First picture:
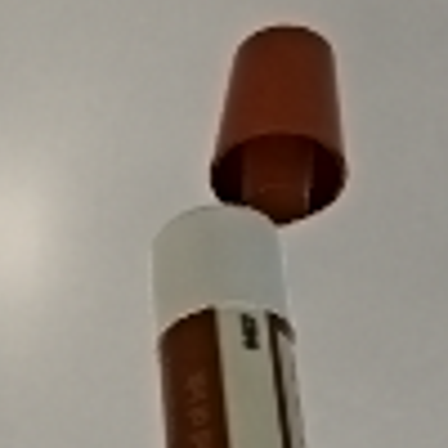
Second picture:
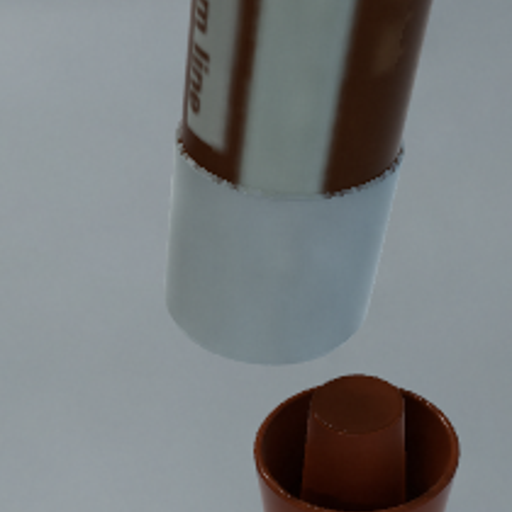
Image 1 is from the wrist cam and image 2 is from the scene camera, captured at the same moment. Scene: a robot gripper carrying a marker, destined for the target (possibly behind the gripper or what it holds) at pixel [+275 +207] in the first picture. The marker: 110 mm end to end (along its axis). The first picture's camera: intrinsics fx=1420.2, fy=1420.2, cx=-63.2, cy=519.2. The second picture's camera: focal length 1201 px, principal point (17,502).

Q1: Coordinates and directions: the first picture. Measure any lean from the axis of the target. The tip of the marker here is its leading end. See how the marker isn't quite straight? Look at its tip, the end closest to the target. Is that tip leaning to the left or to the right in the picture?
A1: Left

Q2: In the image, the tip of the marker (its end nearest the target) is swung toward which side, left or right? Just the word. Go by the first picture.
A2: left

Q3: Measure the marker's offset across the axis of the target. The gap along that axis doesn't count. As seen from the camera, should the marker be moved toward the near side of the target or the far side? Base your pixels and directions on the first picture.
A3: far

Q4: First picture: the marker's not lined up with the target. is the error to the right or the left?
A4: to the left
